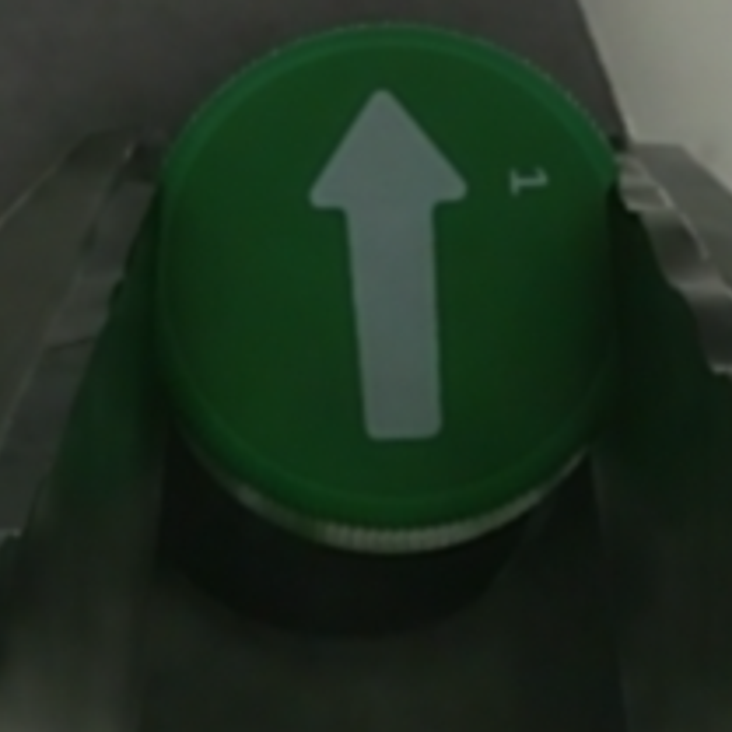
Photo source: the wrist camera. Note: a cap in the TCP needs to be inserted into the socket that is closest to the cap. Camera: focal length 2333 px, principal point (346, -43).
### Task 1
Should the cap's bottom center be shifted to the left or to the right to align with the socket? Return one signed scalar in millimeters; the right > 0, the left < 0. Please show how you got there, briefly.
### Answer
Bottom at (387, 304), socket at (340, 389)
Gap along the axis ≈ 10.1 mm
Pushed straight in, it lands at (355, 348)
Its miss has a component of 15.3 px to the right
Scale that way ≈ 15.04 px/mm
Offset = 15.3 / 15.04 = 1.0 mm
Answer: -1.0
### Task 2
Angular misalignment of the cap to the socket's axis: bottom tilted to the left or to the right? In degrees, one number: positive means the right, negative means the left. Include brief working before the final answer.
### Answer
Bottom at (387, 304)
10 mm back along its center line: (391, 273)
If it were straight, that would be at (423, 254)
The difference has a component of 31.4 px to the left
At about 16.91 px/mm, that's 31.4 / 16.91 = 1.9 mm
Its tail end leans asin(1.9 / 10) = 11° that way, so its bottom points to the right
Answer: 11
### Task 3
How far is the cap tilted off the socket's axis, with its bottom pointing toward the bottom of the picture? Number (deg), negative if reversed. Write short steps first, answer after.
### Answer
Bottom at (387, 304)
10 mm back along its center line: (391, 273)
If it were straight, that would be at (423, 254)
The difference has a component of 19.3 px toward the bottom of the picture
At about 16.59 px/mm, that's 19.3 / 16.59 = 1.2 mm
Its tail end leans asin(1.2 / 10) = 7° that way, so its bottom points toward the top of the picture
Answer: -7
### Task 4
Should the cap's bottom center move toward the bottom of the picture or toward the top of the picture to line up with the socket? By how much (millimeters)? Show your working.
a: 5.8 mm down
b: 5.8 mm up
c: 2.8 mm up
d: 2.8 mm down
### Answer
Bottom at (387, 304), socket at (340, 389)
Gap along the axis ≈ 10.1 mm
Pushed straight in, it lands at (355, 348)
Its miss has a component of 41.2 px toward the top of the picture
Scale that way ≈ 14.98 px/mm
Offset = 41.2 / 14.98 = 2.8 mm
Answer: d
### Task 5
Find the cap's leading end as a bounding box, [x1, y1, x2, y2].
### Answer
[146, 71, 629, 553]
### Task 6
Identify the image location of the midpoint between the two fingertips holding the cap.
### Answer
(388, 108)
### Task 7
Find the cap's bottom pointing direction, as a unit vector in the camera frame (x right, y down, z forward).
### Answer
[-0.01, 0.32, 0.95]
